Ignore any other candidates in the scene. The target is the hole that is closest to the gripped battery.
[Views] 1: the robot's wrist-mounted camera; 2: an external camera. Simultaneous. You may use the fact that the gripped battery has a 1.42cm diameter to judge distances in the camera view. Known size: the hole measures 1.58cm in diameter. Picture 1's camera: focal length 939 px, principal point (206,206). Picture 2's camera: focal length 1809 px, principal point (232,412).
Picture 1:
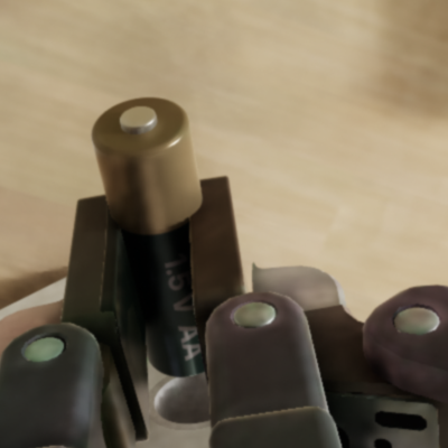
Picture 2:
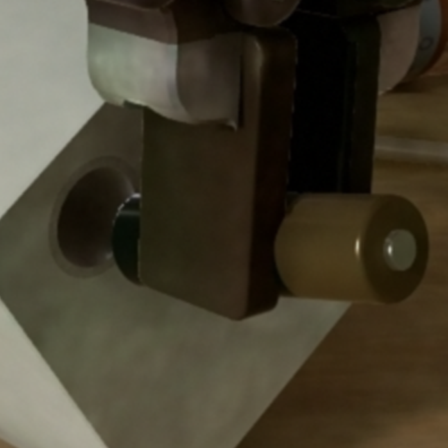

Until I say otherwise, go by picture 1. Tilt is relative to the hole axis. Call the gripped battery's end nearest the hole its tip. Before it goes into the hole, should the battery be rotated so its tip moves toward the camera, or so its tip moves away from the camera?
It should be rotated so its tip moves toward the camera.

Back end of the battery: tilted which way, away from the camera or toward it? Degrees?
Toward the camera, 17°

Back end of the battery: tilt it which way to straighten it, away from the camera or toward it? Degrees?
Away from the camera, 17°
